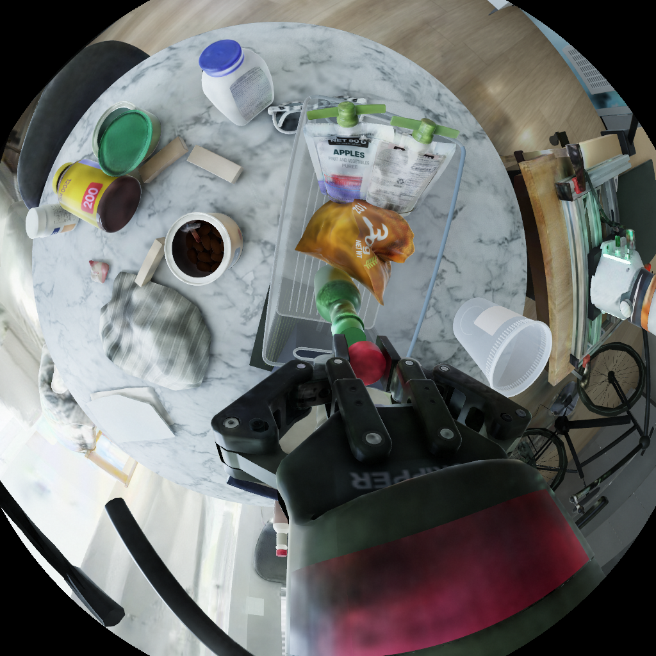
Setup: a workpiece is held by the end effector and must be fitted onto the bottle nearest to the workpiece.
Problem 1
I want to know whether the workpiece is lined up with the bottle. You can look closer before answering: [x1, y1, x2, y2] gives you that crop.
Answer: [290, 310, 390, 410]
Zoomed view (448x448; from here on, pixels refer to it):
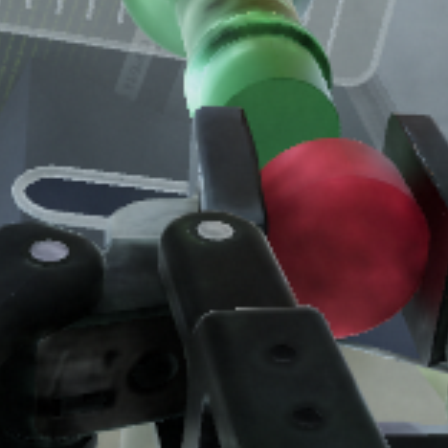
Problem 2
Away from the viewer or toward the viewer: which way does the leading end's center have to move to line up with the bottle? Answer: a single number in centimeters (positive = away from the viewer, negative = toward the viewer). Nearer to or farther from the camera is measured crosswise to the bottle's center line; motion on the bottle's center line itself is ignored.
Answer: 0.09
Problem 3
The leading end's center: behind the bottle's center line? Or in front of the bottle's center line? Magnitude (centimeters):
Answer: in front, 0.09 cm
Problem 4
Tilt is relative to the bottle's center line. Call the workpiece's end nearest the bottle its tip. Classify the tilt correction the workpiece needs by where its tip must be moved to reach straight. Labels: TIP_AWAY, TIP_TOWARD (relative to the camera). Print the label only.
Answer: TIP_TOWARD
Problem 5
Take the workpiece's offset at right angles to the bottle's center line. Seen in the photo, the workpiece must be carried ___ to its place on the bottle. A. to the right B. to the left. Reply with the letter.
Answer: B
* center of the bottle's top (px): (276, 137)
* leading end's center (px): (324, 216)
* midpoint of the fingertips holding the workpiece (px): (306, 168)
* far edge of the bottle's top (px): (295, 191)
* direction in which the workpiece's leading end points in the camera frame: [-0.07, -0.34, 0.94]
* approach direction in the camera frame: [-0.07, -0.41, 0.91]
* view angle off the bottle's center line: 29 degrees
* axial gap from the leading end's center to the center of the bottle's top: 2.74 cm
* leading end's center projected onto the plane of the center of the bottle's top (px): (292, 127)
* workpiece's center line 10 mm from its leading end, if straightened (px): (338, 255)
